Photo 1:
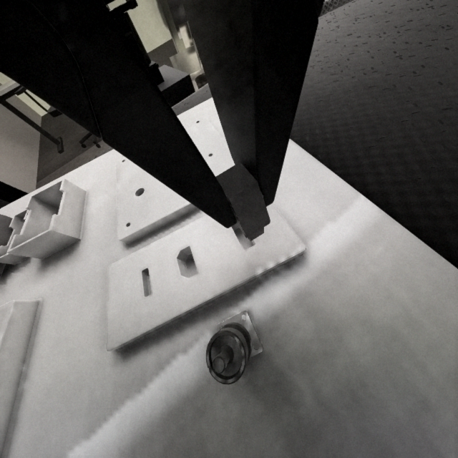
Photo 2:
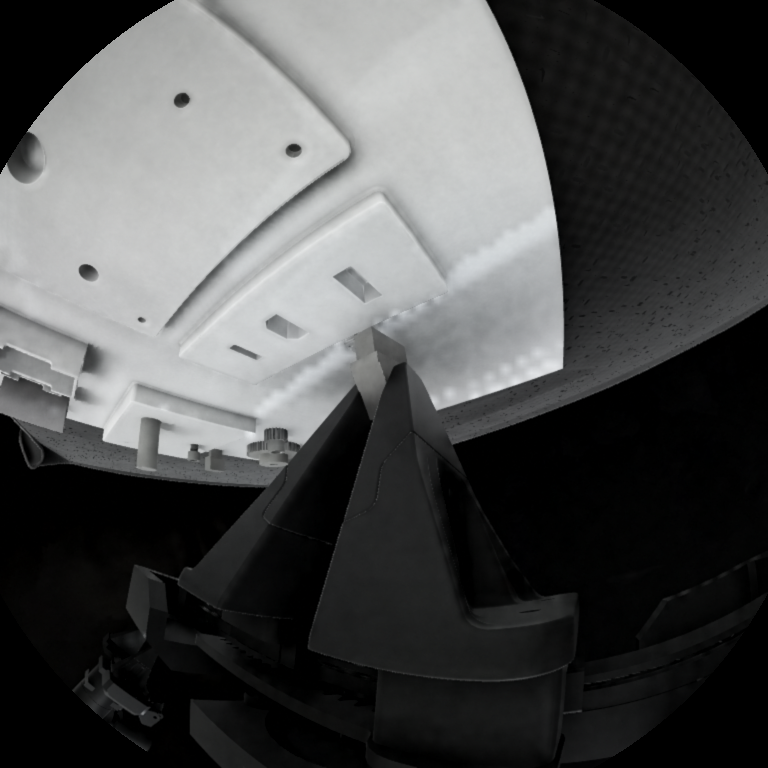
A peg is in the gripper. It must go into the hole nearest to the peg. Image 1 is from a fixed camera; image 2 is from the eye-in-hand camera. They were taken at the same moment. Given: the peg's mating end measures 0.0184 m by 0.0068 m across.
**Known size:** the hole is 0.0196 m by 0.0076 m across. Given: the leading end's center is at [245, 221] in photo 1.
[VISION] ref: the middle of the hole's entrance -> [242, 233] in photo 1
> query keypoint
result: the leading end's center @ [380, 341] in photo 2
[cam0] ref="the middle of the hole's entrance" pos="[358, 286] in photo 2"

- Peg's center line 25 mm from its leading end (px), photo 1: [235, 181]
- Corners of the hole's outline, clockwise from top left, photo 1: [229, 224], [240, 218], [255, 244], [243, 250]
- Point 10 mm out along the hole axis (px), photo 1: [239, 226]
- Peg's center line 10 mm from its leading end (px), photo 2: [384, 369]
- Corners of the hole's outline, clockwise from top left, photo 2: [332, 277], [350, 266], [382, 295], [365, 304]
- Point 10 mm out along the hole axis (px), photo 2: [361, 308]
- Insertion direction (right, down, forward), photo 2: [-0.13, -0.91, 0.40]
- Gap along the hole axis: 22 mm
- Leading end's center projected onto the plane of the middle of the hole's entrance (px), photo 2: [372, 291]
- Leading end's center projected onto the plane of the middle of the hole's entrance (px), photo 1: [250, 239]
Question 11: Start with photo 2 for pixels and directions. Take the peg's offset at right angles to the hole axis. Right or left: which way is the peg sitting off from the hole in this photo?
right
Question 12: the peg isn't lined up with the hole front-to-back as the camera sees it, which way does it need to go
forward, toward the camera
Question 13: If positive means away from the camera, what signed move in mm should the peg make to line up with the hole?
-3 mm
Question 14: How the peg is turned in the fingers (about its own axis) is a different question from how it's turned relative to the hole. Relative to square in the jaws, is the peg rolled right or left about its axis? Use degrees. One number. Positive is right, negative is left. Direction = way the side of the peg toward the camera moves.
-2.3
